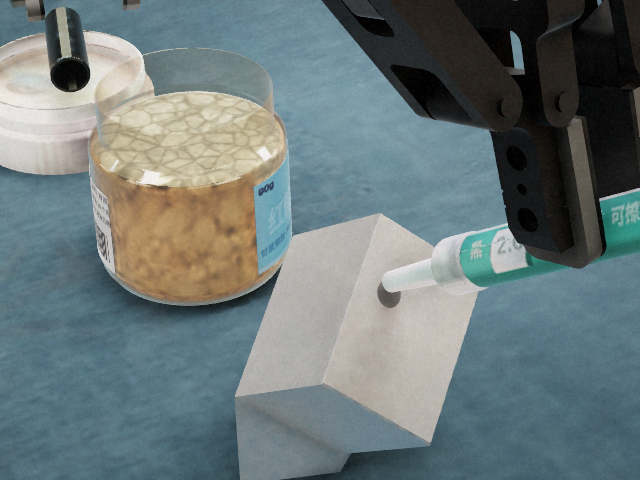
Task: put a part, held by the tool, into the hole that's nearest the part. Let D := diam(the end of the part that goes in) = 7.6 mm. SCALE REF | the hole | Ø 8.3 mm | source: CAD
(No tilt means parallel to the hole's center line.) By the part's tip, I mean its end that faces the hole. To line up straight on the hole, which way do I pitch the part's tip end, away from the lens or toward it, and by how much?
Toward the lens, 2°
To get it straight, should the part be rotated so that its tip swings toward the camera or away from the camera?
Toward the camera
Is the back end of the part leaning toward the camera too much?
Yes
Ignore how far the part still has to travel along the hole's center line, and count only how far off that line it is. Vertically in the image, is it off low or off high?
High
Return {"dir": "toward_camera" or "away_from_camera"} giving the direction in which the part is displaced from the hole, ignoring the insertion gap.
{"dir": "away_from_camera"}
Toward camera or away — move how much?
0.7 mm toward the camera.
